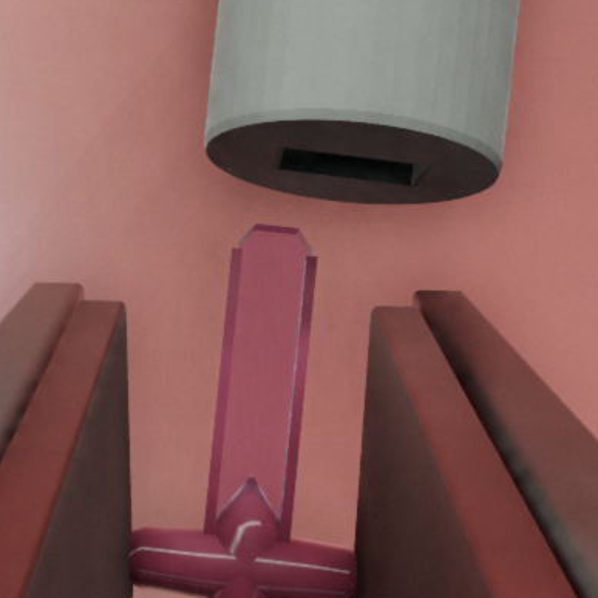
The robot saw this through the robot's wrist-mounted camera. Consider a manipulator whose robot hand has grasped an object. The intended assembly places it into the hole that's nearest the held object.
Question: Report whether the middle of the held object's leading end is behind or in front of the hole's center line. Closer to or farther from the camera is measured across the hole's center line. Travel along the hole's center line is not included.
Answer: behind
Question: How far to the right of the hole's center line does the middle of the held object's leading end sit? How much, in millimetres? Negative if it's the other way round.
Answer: -4.8
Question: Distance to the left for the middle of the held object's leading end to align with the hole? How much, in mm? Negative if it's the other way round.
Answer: -4.8
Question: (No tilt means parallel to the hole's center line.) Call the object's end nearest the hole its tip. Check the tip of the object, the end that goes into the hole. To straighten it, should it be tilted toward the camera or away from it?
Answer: Toward the camera
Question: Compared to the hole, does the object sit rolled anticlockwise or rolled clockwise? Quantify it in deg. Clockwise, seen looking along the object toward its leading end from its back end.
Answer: 2 degrees anticlockwise
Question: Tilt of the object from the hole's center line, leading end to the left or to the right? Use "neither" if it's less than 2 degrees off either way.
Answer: neither
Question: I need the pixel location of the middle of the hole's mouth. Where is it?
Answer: (350, 167)
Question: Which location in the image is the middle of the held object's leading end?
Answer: (276, 229)
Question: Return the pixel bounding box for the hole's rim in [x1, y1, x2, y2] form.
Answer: [278, 148, 427, 185]
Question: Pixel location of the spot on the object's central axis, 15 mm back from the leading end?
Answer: (257, 426)
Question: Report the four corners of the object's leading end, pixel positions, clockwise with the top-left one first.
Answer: (240, 221), (314, 230), (312, 236), (239, 228)
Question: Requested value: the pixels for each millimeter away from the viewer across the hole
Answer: 4.1
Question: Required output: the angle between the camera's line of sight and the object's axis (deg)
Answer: 76
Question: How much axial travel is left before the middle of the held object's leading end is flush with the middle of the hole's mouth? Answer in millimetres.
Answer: 3.2 mm
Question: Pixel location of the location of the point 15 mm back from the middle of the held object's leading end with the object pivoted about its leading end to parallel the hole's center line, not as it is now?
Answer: (255, 426)
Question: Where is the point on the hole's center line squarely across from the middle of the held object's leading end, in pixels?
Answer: (345, 213)
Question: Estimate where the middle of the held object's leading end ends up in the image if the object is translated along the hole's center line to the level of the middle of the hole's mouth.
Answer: (281, 187)
